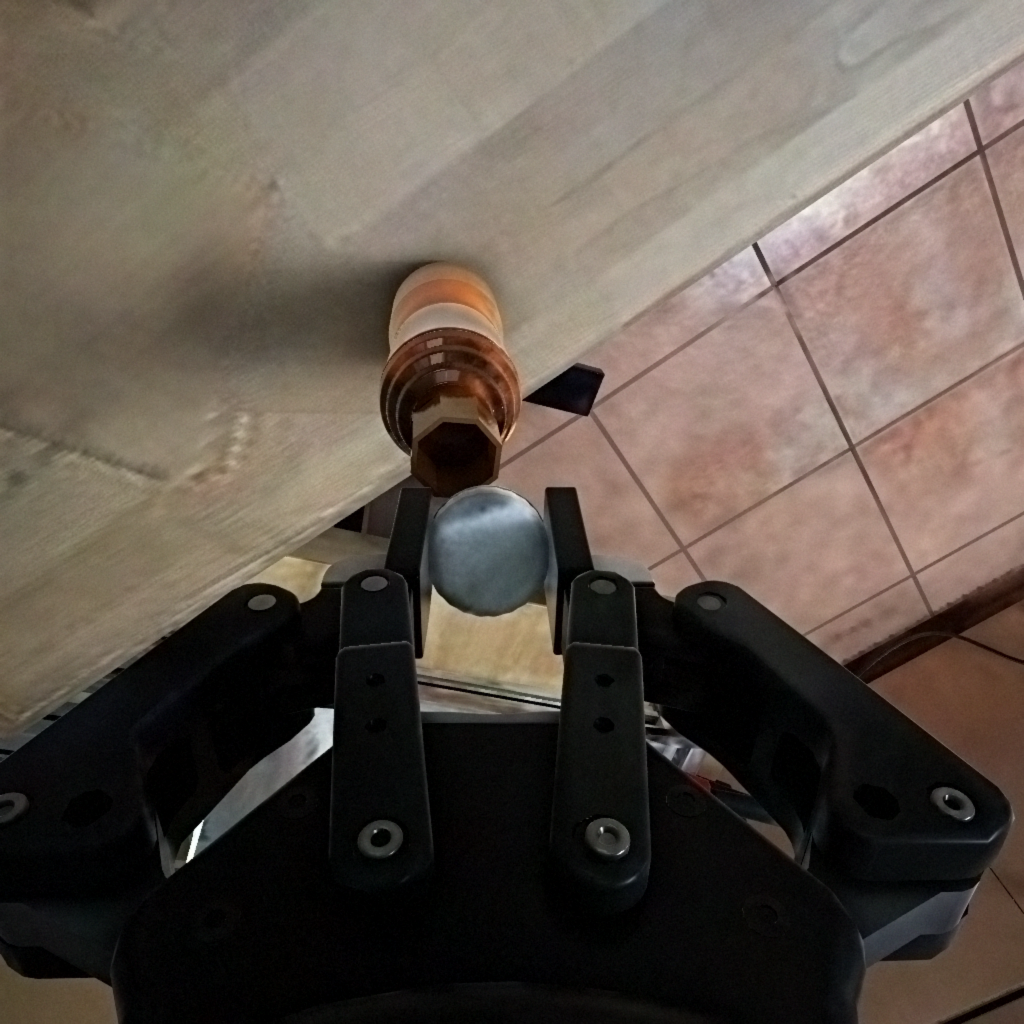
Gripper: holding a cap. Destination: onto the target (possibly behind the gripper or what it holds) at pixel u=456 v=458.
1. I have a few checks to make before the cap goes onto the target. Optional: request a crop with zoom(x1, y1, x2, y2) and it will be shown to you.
zoom(280, 340, 600, 660)
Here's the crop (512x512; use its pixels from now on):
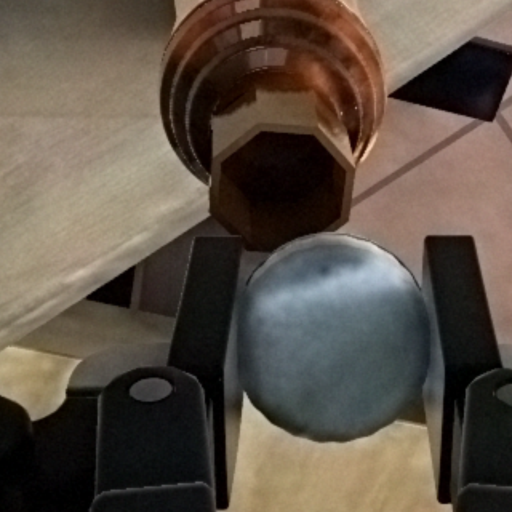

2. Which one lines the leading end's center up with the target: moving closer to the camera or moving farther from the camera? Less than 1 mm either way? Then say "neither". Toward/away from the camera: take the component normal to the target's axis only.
closer

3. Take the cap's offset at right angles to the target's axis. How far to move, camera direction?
15.3 mm toward the camera.

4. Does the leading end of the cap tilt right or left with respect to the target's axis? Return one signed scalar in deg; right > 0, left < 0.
0.9

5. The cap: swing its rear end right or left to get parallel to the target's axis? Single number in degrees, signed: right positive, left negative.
0.9

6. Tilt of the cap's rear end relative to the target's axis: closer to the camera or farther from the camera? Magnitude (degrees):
closer, 25.6°

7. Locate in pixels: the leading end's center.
[331, 329]

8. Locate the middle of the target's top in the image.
[281, 190]

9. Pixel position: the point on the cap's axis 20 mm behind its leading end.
[333, 345]

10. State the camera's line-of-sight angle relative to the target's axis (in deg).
25.5°

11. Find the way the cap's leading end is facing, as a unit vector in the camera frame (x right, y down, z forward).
[-0.04, -0.07, 1.00]

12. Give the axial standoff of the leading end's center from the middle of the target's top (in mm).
18.7 mm

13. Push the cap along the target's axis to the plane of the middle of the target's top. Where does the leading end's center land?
[322, 269]

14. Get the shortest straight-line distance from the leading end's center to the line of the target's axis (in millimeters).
16.0 mm
